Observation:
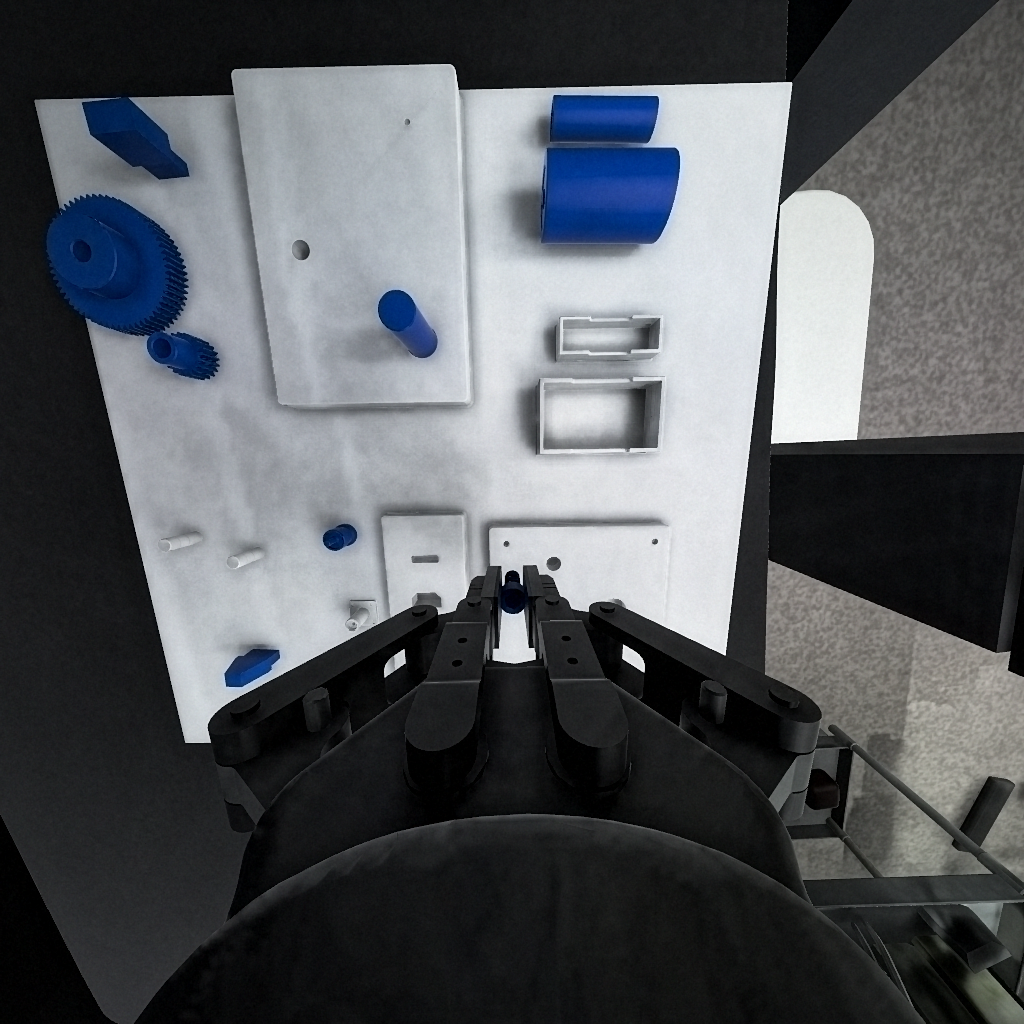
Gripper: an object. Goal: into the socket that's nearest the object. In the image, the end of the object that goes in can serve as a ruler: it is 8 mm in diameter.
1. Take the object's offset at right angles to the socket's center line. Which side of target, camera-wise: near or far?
Near.
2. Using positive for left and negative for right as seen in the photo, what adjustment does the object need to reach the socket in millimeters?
-24.7 mm
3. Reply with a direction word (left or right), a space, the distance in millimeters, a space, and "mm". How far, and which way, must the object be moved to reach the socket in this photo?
right 24.7 mm
